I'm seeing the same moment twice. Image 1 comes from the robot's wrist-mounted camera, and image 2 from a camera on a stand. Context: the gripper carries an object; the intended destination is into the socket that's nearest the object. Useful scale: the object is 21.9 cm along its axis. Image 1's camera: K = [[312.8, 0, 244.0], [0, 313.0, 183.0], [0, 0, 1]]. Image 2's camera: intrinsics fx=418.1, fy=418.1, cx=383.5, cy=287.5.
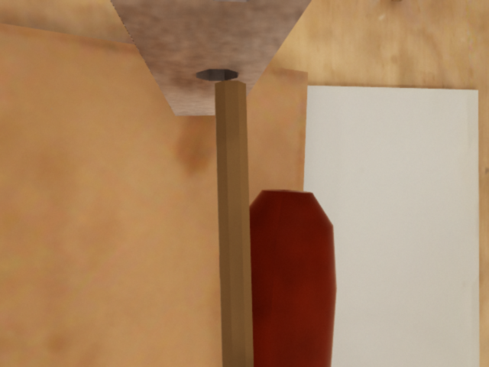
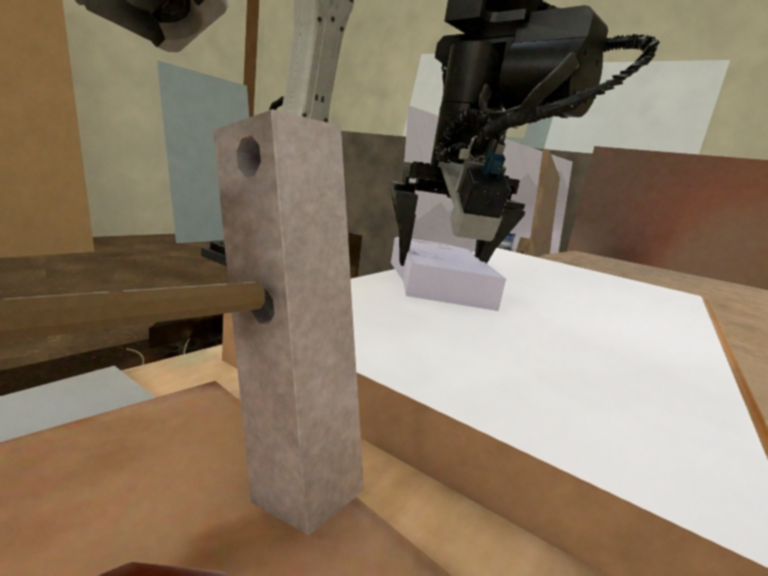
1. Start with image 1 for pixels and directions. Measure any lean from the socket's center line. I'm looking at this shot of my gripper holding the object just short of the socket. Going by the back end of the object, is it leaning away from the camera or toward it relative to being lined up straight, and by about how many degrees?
Toward the camera, 4°
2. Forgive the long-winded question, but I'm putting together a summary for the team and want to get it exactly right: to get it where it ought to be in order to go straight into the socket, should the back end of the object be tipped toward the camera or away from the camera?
Away
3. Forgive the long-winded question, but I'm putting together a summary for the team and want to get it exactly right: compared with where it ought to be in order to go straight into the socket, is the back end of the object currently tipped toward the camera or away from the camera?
Toward
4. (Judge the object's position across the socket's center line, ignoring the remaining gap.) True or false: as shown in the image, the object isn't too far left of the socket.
True
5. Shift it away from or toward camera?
Away
